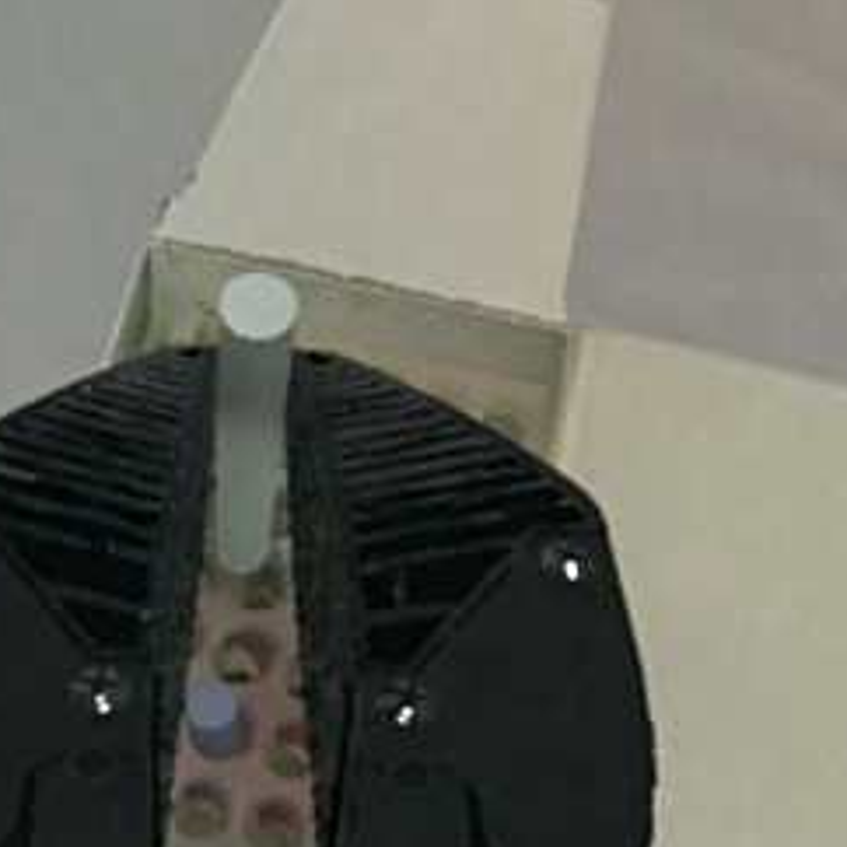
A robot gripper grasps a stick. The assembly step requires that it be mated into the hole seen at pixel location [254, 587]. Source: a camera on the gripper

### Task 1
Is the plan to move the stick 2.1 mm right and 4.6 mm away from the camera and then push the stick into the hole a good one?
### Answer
Yes. It's already straight, so go ahead.

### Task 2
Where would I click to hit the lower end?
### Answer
(241, 550)

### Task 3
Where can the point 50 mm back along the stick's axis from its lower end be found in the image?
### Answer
(252, 394)

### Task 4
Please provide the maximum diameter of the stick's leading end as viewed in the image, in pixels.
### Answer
52 px

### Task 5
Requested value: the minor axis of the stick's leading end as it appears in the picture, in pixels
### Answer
47 px

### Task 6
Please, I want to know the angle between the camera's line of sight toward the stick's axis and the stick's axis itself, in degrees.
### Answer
22°

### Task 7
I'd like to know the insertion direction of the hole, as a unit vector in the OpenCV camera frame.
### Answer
[0.01, 0.44, 0.90]

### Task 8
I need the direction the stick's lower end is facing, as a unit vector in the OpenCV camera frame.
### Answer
[-0.02, 0.45, 0.89]

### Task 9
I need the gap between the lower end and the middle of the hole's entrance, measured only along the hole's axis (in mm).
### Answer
28.2 mm

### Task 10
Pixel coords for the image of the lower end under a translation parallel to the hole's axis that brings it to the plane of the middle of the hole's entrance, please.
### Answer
(242, 612)

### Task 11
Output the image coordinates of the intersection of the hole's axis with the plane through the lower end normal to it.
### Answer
(255, 522)

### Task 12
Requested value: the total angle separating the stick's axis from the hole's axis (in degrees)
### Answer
2°

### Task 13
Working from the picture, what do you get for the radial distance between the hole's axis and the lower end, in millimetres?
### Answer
5.0 mm
